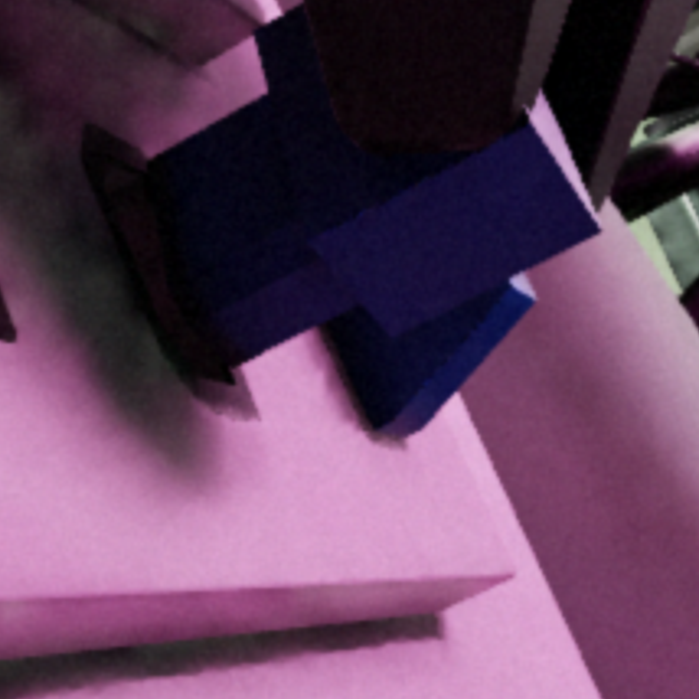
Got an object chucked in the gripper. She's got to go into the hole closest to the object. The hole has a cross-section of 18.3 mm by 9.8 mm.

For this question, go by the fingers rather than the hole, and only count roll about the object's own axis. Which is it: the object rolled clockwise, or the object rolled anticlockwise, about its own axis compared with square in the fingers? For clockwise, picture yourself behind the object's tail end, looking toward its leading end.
clockwise

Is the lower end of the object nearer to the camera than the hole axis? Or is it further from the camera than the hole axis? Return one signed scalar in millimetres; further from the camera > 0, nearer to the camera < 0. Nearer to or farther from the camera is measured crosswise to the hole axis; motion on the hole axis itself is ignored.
-0.7

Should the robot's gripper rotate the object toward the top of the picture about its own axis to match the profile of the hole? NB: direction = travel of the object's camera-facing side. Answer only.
no

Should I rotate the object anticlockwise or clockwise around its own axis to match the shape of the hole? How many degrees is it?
anticlockwise, 27°

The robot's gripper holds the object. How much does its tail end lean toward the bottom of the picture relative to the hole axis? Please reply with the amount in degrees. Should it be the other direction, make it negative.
1

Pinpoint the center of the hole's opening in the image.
(163, 267)

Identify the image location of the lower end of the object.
(186, 253)

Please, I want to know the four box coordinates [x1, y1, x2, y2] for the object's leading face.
[145, 159, 232, 369]

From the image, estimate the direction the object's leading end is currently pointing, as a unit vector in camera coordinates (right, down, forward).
[-0.85, 0.44, 0.30]

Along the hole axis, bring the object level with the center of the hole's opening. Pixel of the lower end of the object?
(160, 268)
